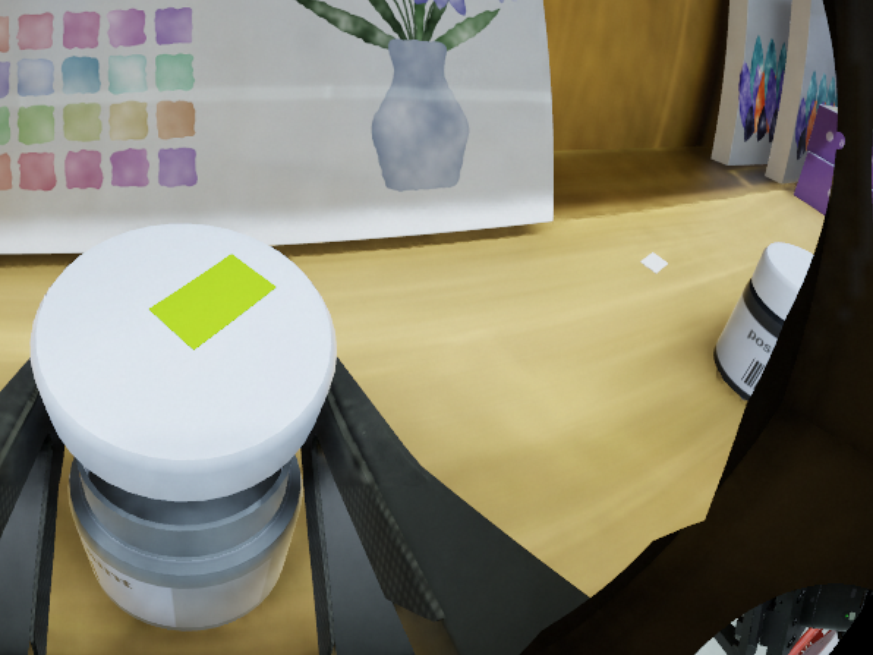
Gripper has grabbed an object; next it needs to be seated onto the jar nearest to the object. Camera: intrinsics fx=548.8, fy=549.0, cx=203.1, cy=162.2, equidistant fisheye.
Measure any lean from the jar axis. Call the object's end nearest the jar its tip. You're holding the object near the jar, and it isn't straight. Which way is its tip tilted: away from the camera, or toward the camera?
away
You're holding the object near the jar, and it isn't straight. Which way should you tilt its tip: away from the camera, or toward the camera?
toward
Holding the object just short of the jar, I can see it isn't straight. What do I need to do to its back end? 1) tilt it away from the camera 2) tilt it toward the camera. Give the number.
1
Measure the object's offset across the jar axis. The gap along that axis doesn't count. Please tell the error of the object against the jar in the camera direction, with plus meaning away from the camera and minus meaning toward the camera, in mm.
+0.7 mm
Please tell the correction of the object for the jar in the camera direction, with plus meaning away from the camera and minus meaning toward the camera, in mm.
-0.7 mm
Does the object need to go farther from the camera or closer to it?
Closer to the camera, by 0.7 mm.
